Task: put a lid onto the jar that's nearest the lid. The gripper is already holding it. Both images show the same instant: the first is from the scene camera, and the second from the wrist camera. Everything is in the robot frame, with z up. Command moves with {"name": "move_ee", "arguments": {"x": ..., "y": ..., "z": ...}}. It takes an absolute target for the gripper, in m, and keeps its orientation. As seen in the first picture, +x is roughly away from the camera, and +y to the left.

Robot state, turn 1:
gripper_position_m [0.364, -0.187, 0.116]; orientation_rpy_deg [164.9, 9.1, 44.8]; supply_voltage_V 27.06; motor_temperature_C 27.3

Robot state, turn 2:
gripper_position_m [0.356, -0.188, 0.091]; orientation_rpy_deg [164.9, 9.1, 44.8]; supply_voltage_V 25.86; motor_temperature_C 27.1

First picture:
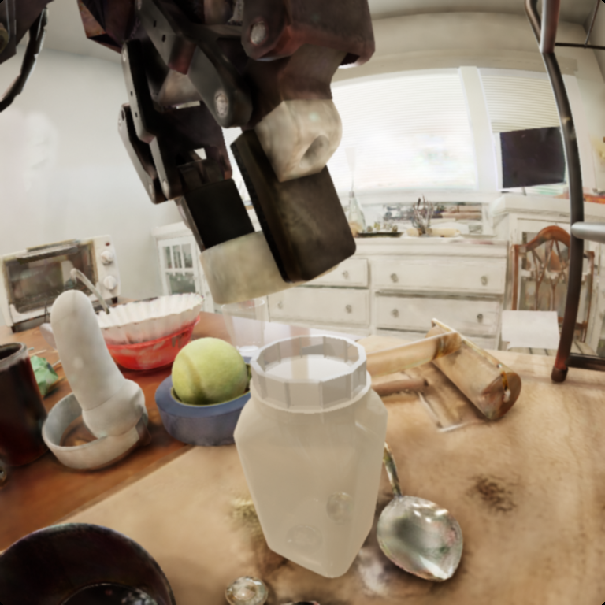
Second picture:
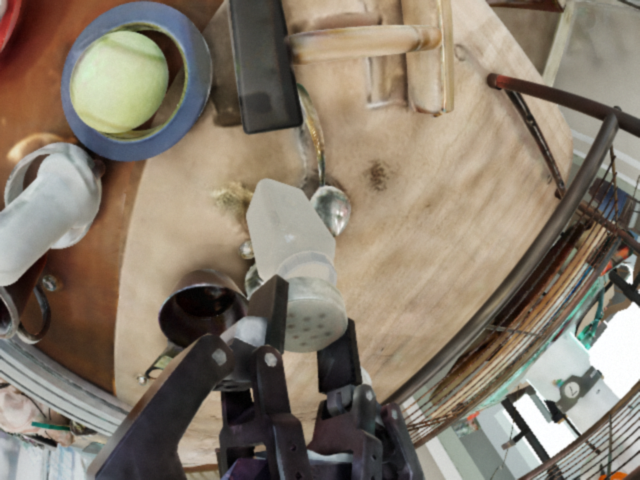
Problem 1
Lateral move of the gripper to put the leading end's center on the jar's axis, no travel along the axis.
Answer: {"name": "move_ee", "arguments": {"x": 0.349, "y": -0.197, "z": 0.091}}
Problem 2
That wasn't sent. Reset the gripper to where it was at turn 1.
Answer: {"name": "move_ee", "arguments": {"x": 0.364, "y": -0.187, "z": 0.116}}
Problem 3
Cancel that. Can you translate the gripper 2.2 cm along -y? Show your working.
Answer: Now at [0.356, -0.188, 0.091]
Move by [0.000, -0.022, 0.000]
x: 0.356 + 0.000 = 0.356
y: -0.188 - 0.022 = -0.210
z: 0.091 + 0.000 = 0.091
So: {"name": "move_ee", "arguments": {"x": 0.356, "y": -0.210, "z": 0.091}}
